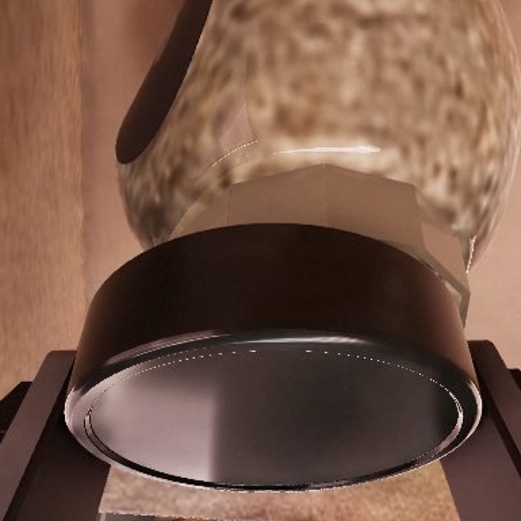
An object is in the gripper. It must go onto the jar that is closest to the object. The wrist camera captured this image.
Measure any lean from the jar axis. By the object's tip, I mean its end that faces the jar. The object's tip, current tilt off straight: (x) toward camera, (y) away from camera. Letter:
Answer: y
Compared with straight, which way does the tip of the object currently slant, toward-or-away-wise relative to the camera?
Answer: Away from the camera
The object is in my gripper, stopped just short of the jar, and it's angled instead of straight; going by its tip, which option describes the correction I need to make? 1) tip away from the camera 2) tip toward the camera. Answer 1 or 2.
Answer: 2
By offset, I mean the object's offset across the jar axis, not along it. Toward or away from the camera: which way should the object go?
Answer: Away from the camera
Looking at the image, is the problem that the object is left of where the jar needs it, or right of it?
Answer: It's left of it.
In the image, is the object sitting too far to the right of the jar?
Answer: No
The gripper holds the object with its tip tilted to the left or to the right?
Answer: The tip is tilted to the left.
